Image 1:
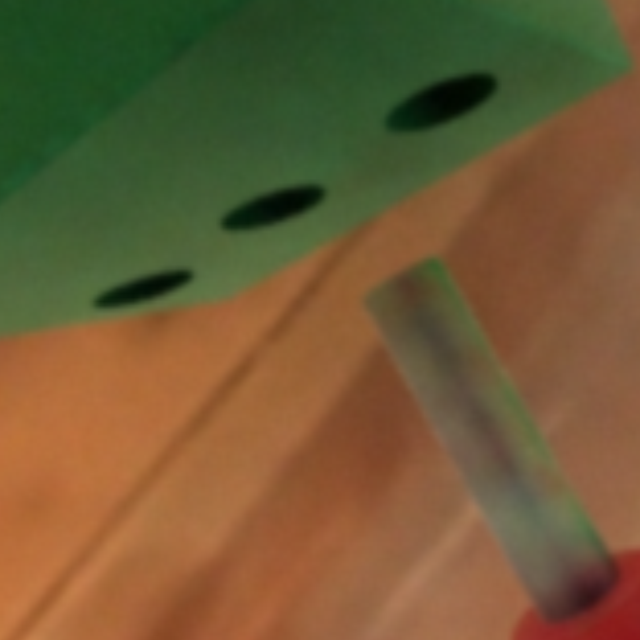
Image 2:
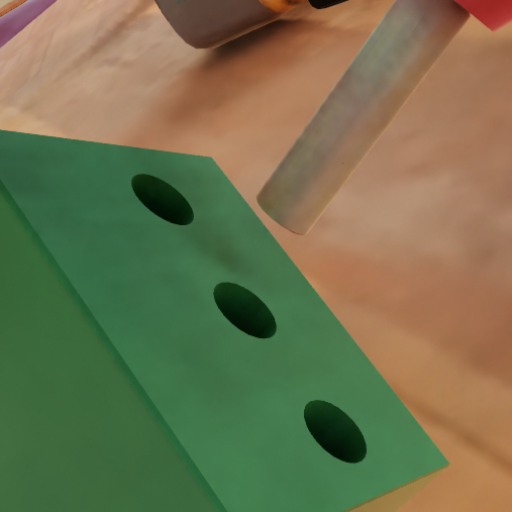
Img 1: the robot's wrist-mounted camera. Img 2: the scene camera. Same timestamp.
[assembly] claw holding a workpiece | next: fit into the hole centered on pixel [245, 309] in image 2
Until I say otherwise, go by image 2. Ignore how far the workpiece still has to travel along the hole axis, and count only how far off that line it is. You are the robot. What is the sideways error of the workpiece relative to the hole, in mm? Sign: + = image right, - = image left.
-3.9 mm
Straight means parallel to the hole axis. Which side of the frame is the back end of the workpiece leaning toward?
Left
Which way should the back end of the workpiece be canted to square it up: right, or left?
It should be canted right.
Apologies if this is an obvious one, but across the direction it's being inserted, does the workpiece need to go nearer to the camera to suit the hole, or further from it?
nearer
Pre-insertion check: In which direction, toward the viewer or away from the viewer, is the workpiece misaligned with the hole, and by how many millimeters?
Away from the viewer, 6.7 mm
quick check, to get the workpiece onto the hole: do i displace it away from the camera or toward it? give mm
toward the camera, 6.7 mm
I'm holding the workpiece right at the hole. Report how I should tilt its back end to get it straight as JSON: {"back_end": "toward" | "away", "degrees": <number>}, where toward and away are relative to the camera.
{"back_end": "toward", "degrees": 7}
